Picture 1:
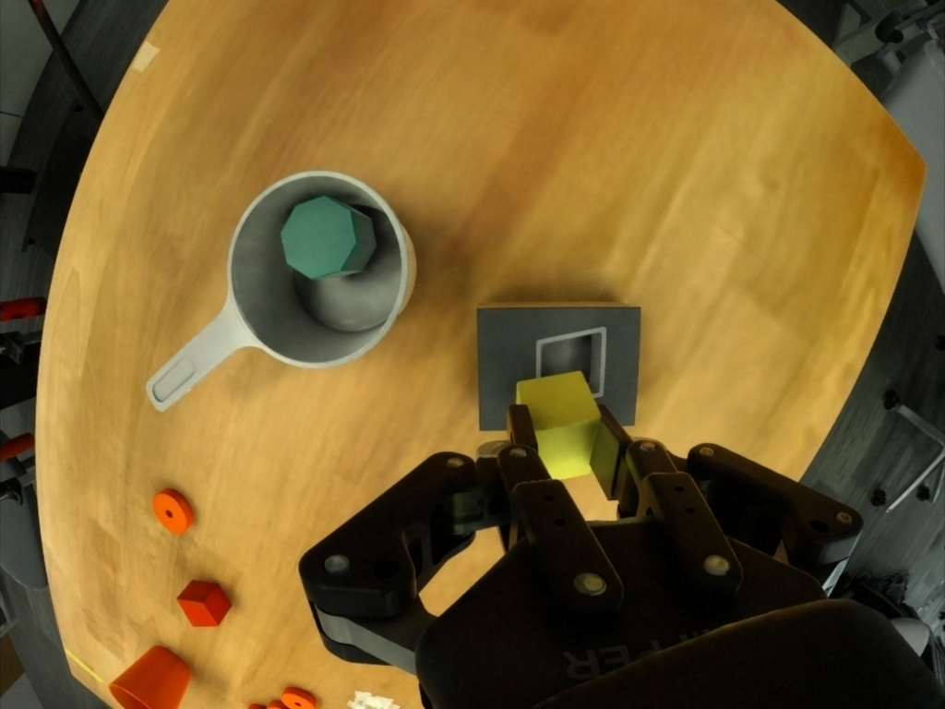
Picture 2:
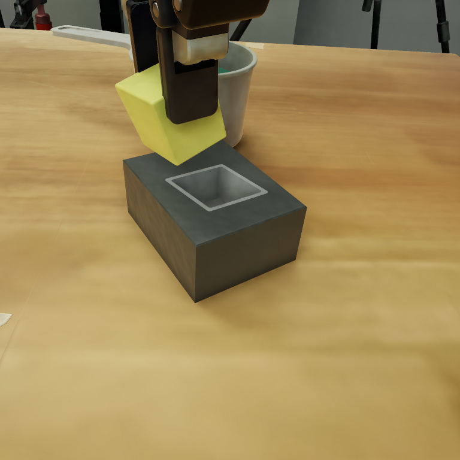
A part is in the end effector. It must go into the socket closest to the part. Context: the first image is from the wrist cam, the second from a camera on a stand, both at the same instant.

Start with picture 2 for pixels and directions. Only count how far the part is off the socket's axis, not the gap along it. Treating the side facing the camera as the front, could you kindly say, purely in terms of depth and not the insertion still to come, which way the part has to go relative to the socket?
Toward the front
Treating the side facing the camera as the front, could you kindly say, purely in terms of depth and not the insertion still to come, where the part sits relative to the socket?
Behind it
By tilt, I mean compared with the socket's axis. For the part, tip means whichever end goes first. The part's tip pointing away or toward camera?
away
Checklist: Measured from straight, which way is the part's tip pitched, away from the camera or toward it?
The tip is pitched 11° away from the camera.
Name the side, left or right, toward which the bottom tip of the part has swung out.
right
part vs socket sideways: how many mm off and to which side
15.8 mm, left
